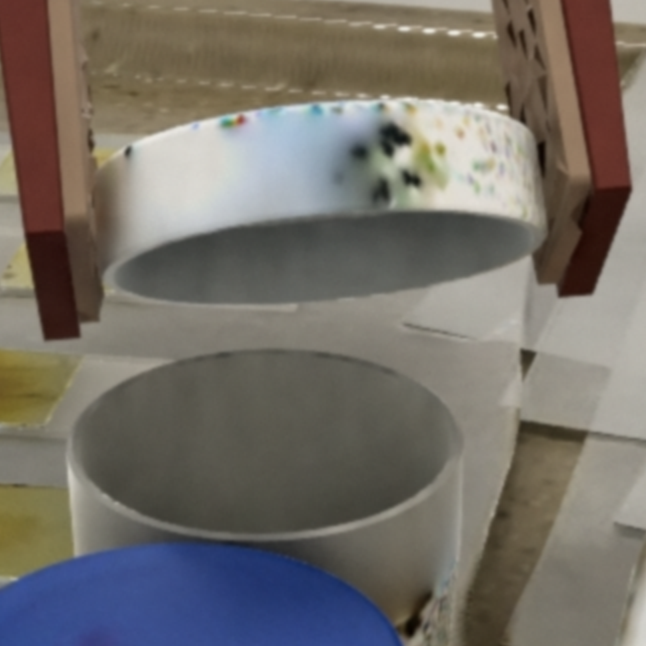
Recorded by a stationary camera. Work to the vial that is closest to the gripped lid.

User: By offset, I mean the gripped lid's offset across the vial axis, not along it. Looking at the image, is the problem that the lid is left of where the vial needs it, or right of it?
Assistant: It's right of it.

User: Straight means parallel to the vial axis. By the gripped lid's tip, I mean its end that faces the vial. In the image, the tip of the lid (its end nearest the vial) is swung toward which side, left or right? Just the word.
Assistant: right

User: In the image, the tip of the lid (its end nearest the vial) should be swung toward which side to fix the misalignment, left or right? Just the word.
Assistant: left

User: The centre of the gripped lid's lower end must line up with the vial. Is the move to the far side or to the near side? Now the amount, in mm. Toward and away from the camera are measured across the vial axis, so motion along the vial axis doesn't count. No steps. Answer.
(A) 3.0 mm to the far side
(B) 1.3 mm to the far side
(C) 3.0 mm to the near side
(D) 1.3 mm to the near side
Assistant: D

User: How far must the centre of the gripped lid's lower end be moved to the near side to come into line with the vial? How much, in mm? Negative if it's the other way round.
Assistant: 1.3

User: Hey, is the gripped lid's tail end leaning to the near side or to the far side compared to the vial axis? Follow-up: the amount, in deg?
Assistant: far side, 36°

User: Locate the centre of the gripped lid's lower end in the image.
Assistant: (325, 262)

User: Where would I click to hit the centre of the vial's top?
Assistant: (266, 434)

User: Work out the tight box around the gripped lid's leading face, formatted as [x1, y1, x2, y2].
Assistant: [98, 207, 548, 307]

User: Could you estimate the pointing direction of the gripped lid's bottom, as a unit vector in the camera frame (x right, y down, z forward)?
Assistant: [0.10, 0.99, -0.13]

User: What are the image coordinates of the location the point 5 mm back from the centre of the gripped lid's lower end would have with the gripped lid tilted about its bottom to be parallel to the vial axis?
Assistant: (324, 213)

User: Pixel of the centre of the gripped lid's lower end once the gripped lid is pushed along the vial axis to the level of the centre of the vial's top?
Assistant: (326, 426)
